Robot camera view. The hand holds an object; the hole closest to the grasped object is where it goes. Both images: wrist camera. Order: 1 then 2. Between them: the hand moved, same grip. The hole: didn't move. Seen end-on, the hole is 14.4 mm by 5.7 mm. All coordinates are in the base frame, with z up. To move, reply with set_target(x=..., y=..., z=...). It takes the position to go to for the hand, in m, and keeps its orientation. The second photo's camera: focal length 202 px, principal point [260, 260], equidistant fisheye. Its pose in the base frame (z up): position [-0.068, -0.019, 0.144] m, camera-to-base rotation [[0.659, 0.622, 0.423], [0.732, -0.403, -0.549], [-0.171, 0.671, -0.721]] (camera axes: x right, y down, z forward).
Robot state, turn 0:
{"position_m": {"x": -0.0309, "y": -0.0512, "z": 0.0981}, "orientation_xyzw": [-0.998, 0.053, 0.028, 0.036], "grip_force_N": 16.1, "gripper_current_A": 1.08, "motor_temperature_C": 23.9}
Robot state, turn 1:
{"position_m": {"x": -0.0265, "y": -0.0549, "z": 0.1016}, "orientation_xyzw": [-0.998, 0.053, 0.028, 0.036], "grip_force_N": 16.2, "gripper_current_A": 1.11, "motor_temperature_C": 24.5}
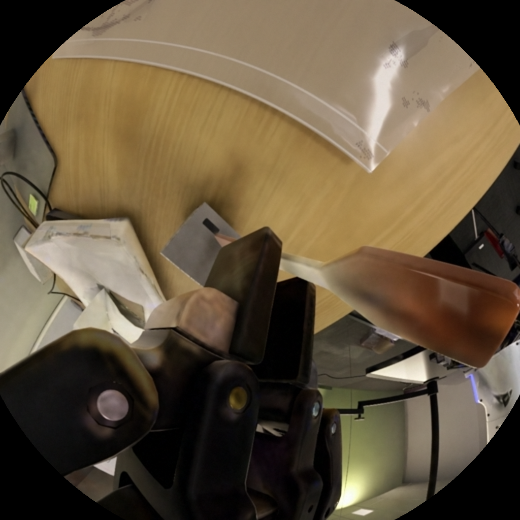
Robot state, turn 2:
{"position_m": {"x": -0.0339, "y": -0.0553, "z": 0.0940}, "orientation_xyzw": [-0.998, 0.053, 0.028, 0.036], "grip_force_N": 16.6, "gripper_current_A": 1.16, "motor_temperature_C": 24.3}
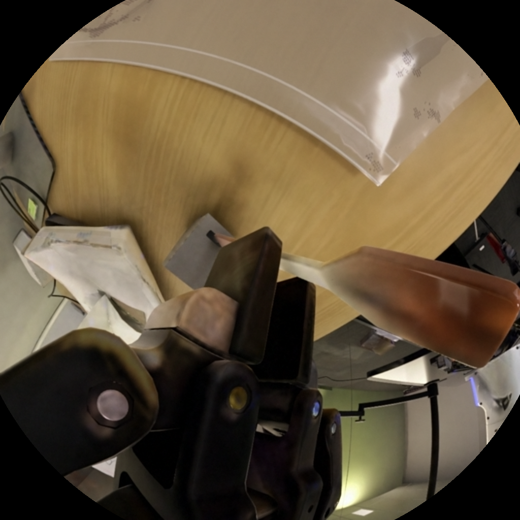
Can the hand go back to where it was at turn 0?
set_target(x=-0.0309, y=-0.0512, z=0.0981)

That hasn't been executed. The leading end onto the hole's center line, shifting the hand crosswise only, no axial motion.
set_target(x=-0.0363, y=-0.0555, z=0.0943)
